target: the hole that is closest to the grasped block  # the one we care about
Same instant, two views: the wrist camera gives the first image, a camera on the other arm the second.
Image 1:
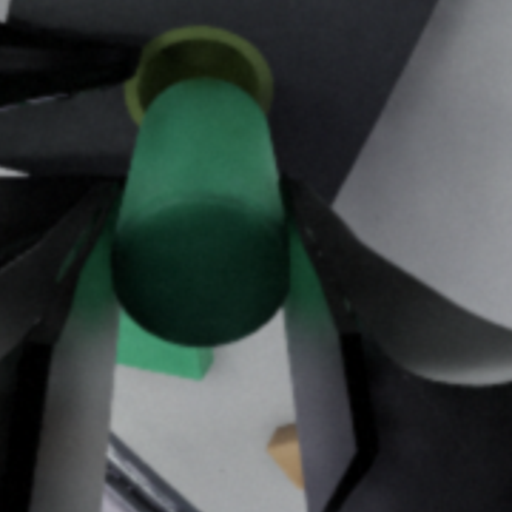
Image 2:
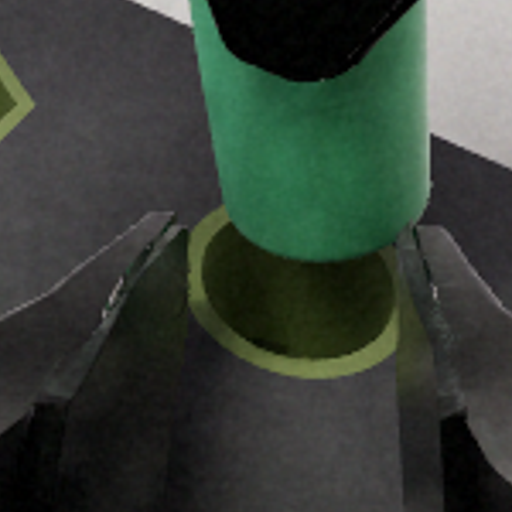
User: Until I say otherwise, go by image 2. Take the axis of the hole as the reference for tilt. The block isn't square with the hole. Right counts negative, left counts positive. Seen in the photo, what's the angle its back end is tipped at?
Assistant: 16°

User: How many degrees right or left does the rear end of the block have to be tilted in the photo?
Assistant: 16° right.

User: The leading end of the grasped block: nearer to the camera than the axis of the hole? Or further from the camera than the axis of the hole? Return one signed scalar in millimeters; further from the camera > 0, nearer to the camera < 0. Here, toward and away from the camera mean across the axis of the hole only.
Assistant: +1.5

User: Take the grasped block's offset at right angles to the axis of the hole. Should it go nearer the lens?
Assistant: Yes
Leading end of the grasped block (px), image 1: (203, 138)
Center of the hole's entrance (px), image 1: (198, 92)
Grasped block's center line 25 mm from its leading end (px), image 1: (203, 182)
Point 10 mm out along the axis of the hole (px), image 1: (198, 115)
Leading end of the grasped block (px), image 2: (327, 193)
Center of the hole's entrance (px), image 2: (299, 280)
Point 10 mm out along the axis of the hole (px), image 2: (312, 239)
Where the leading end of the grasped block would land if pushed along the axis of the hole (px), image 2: (302, 273)
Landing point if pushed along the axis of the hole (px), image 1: (204, 93)
